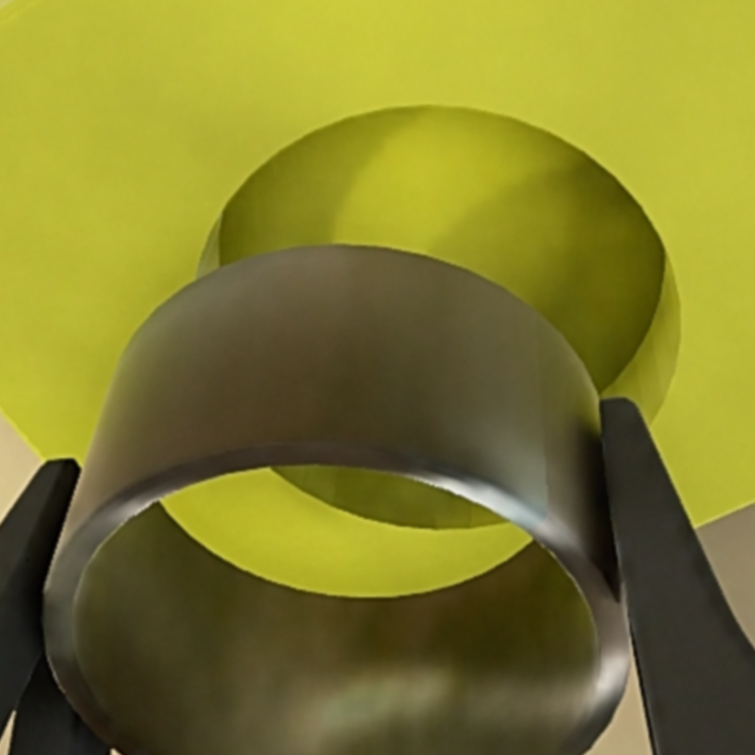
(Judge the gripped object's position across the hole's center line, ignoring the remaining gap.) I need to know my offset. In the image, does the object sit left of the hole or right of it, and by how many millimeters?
Left of it, 7.4 mm
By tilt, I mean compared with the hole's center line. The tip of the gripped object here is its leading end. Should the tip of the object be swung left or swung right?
It should be swung right.
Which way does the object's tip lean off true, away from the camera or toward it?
Toward
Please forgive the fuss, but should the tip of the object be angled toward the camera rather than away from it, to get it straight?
No
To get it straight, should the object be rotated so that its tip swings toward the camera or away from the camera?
Away from the camera
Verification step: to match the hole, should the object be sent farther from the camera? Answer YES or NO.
NO
